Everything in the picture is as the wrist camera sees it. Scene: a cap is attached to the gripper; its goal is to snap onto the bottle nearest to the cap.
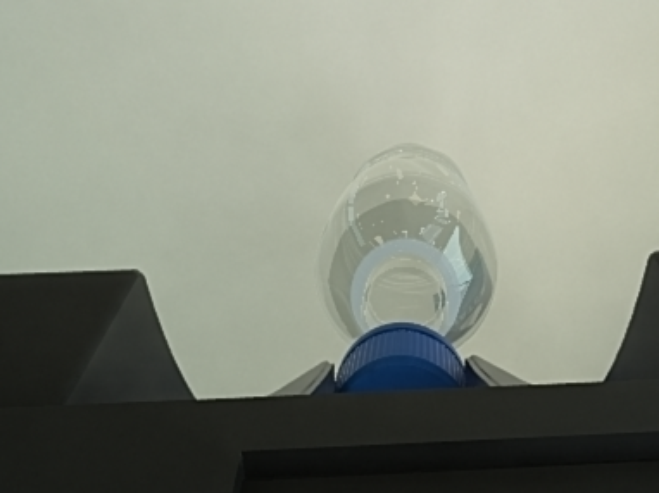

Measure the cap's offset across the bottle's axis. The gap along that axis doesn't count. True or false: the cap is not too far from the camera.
False
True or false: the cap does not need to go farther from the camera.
True
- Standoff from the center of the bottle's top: 28.0 mm
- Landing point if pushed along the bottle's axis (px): (403, 336)
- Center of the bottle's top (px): (404, 312)
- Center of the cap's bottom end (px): (401, 388)
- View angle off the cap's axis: 29.7°
